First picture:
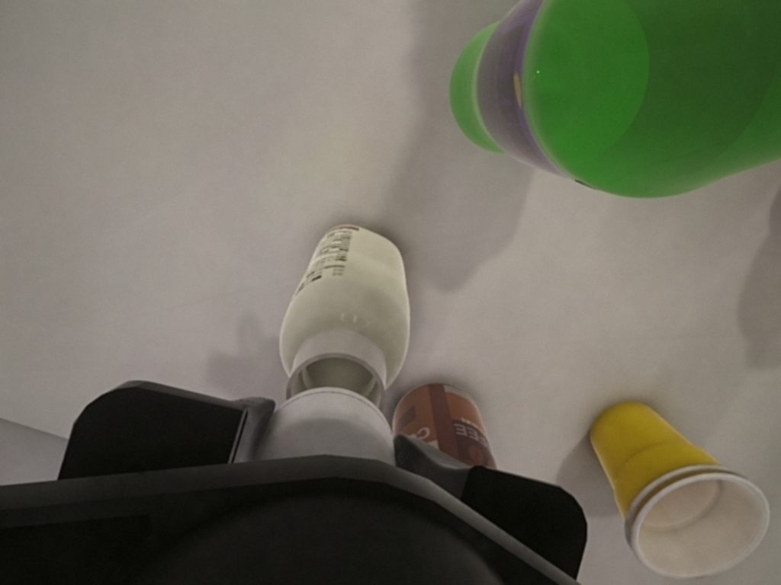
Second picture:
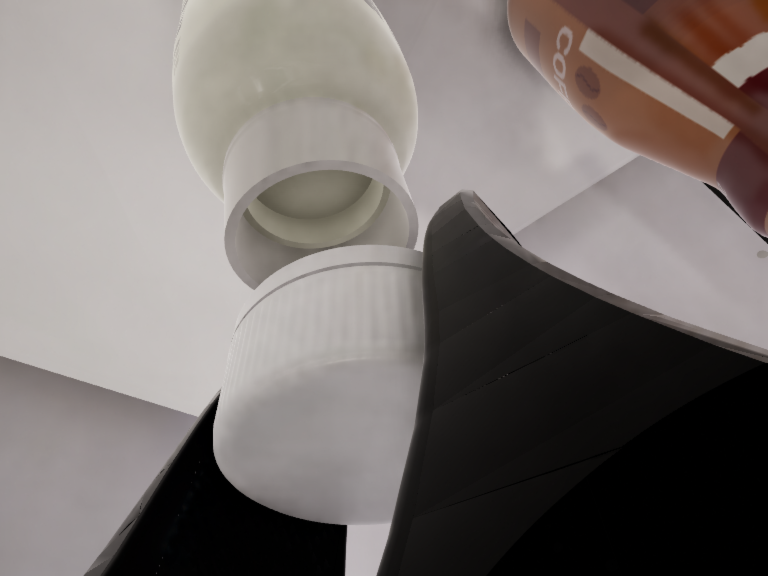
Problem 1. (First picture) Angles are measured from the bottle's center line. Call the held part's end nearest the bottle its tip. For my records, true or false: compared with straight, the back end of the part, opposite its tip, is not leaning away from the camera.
True
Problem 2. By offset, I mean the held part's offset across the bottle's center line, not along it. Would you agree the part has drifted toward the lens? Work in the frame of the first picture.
No
